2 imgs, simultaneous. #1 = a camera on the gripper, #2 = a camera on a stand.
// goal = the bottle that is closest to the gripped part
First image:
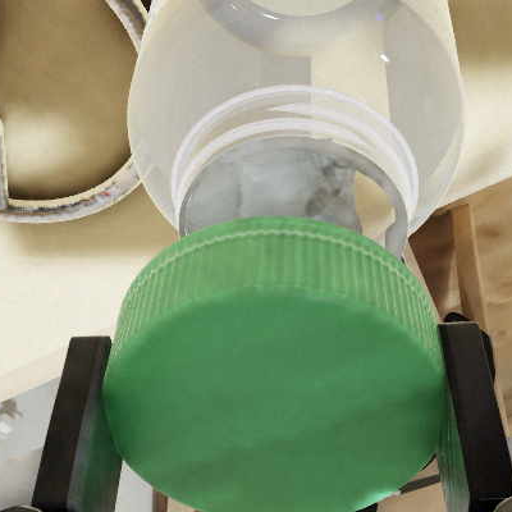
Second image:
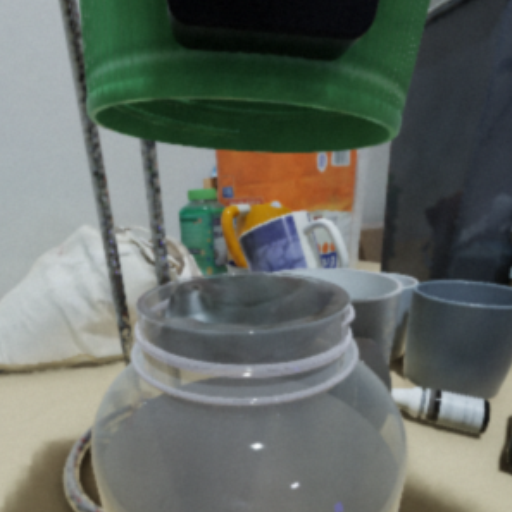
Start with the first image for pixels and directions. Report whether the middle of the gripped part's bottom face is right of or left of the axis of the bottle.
Left
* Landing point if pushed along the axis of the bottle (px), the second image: (243, 290)
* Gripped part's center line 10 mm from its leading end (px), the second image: (244, 75)
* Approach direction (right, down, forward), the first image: [0.03, -0.77, 0.64]
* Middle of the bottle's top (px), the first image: (292, 233)
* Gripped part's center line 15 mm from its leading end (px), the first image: (275, 407)
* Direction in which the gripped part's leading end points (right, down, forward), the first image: [0.02, -0.69, 0.72]
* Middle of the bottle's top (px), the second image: (240, 293)
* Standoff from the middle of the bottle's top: 32.9 mm
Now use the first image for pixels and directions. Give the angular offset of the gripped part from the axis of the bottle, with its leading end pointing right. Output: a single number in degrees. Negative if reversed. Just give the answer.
-1
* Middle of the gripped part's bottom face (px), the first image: (276, 348)
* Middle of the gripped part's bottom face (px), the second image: (240, 135)
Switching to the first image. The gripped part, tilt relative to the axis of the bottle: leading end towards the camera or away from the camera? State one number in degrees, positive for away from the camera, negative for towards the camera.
6
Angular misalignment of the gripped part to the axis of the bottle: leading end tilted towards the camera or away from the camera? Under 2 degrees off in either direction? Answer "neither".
Away
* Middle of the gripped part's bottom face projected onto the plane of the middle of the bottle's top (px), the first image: (281, 230)
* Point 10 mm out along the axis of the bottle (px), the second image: (239, 250)
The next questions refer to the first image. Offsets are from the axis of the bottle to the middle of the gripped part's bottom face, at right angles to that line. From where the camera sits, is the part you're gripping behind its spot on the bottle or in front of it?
In front
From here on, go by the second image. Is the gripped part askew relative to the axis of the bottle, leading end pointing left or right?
Left
